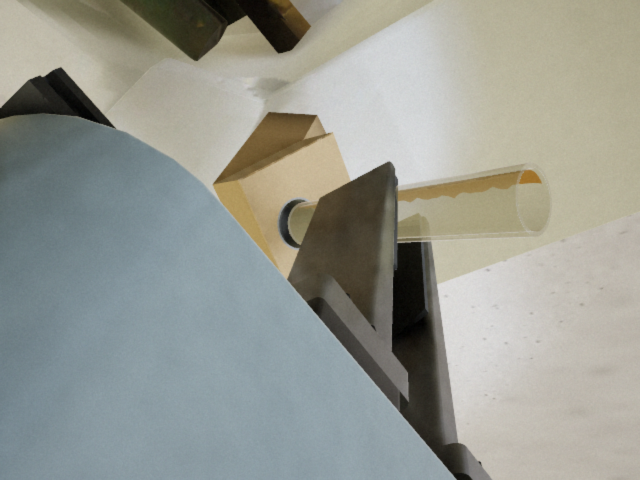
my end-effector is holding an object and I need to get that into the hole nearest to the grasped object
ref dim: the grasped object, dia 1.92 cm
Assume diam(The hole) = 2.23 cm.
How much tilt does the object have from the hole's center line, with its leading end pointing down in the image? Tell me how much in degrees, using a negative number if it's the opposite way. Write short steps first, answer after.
Leading end at (305, 224)
50 mm back along its center line: (391, 215)
If it were straight, that would be at (391, 223)
The difference has a component of 8.8 px up in the image
At about 2.9 px/mm, that's 8.8 / 2.9 = 3.0 mm
Its back end leans asin(3.0 / 50) = 3° that way, so its leading end points down in the image
Answer: 3

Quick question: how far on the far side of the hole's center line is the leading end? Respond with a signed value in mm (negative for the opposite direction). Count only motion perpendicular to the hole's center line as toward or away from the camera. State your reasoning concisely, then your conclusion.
Leading end at (305, 224), hole at (299, 223)
Gap along the axis ≈ 9.4 mm
Pushed straight in, it lands at (293, 224)
Its miss has a component of 6.3 px toward the camera
Scale that way ≈ 1.81 px/mm
Offset = 6.3 / 1.81 = 3.5 mm
Answer: -3.5

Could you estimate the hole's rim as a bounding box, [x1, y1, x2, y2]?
[279, 199, 319, 248]

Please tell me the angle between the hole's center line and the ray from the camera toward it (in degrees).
36°

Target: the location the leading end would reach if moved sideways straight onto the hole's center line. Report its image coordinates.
(312, 223)
